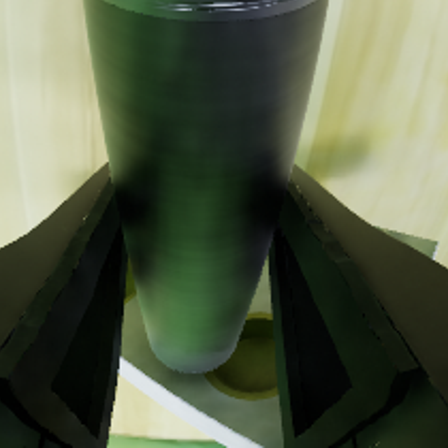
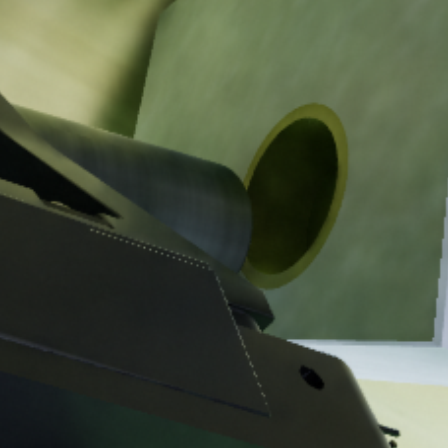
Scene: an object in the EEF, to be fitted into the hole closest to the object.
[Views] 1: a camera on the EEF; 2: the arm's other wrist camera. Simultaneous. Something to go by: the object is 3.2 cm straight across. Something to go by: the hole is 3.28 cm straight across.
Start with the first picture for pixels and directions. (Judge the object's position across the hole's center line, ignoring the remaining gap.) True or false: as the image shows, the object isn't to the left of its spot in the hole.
False
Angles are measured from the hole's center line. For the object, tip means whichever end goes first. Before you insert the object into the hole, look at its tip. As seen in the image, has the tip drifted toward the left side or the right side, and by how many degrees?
The left side, 6.7 degrees
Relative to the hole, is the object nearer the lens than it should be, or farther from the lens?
Farther
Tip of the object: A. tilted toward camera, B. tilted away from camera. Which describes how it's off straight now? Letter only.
B
